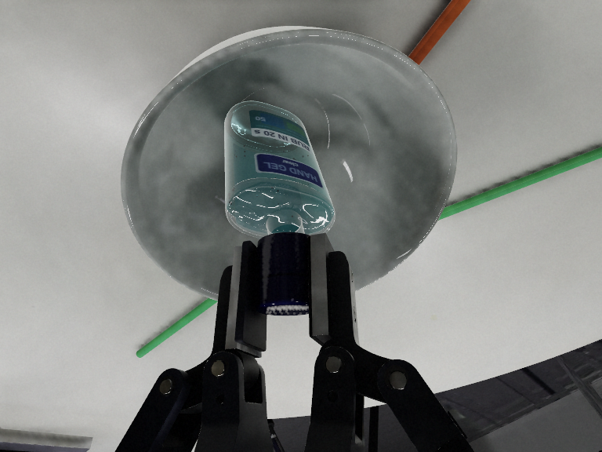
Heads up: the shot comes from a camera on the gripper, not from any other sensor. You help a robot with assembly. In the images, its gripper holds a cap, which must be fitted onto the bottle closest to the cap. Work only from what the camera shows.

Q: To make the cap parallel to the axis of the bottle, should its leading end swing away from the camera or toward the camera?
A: away
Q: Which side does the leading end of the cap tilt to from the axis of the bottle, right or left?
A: right
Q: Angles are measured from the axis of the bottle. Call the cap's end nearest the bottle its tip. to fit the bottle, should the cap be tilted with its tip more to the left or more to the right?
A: left
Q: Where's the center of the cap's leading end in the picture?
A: (287, 243)
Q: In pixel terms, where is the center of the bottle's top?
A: (283, 223)
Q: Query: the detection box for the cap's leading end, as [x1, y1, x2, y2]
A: [257, 231, 317, 252]
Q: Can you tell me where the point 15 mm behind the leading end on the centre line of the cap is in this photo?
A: (288, 280)
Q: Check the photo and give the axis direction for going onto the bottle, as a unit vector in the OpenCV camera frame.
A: [-0.16, -0.67, 0.73]
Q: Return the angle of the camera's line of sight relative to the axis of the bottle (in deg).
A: 42.5
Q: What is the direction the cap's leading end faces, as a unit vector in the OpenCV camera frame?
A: [-0.02, -0.92, 0.39]
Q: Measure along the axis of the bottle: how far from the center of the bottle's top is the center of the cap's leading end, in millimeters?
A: 14 mm
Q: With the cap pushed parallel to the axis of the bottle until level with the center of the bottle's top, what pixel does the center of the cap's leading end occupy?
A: (283, 219)
